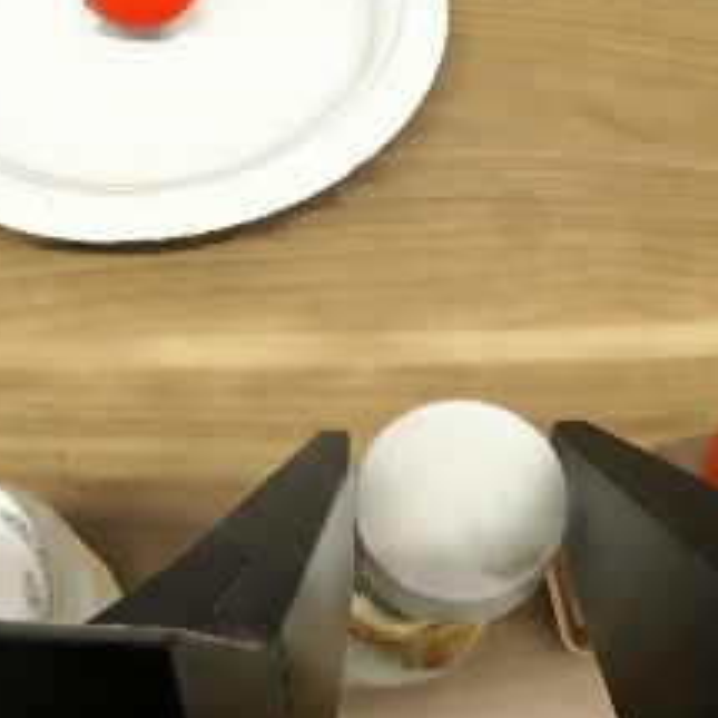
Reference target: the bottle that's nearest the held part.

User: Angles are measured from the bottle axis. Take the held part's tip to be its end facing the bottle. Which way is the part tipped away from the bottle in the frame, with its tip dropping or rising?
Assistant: dropping
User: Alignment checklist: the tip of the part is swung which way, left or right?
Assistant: right
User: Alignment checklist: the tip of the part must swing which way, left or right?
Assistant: left
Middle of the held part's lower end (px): (455, 525)
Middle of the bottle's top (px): (411, 561)
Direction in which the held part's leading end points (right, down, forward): [0.02, 0.56, 0.83]
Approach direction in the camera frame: [-0.16, 0.43, 0.89]
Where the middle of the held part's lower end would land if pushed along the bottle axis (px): (409, 559)
